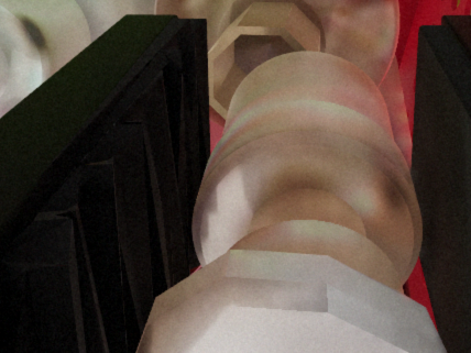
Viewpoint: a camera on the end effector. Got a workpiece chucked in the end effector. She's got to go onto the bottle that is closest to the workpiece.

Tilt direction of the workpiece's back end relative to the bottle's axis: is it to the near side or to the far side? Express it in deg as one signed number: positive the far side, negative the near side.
4

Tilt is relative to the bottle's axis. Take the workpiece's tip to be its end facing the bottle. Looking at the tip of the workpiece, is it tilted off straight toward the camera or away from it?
Toward

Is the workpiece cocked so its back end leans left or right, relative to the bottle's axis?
Right
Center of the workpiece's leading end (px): (308, 127)
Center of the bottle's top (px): (260, 81)
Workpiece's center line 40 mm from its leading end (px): (293, 341)
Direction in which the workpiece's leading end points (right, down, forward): [0.02, -0.31, 0.95]

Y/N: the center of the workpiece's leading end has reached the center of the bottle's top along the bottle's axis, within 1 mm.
No
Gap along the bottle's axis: 14.3 mm
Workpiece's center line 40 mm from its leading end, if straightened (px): (285, 312)
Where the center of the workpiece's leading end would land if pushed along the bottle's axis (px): (312, 94)
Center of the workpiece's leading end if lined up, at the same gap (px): (248, 112)
